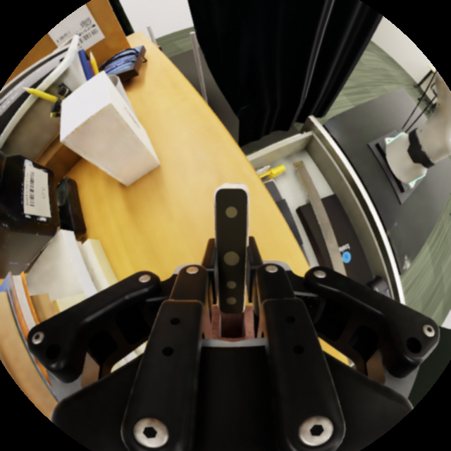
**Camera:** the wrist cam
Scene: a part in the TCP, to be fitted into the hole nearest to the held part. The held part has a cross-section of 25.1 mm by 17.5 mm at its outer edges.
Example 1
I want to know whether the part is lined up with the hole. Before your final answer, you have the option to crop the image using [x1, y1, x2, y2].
[130, 160, 360, 390]
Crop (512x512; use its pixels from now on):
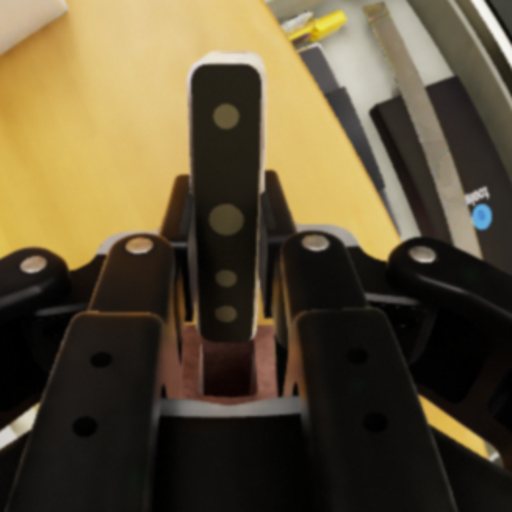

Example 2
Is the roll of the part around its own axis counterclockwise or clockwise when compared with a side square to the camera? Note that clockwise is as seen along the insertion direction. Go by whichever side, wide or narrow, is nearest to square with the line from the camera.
clockwise

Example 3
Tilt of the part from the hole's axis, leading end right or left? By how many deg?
1° right

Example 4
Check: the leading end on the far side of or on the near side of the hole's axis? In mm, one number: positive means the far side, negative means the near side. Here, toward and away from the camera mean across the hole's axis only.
8.4

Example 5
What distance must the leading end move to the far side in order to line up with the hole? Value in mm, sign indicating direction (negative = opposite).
-8.4

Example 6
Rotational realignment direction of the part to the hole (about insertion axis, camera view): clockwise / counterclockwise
counterclockwise

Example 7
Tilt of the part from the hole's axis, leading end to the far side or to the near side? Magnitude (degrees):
0°

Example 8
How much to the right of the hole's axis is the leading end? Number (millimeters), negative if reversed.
-0.2

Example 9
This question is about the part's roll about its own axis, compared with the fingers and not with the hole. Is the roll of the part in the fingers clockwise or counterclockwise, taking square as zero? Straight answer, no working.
clockwise
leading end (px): (228,318)
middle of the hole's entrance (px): (227,366)
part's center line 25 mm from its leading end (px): (229,254)
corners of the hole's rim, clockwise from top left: (201,338), (254,338), (258,396), (197,396)
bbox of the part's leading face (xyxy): [201, 293, 252, 346]
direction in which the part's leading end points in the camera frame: [0.01, 0.95, 0.31]
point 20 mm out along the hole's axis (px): (229,323)
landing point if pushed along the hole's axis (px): (227,348)
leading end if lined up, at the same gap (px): (228,336)
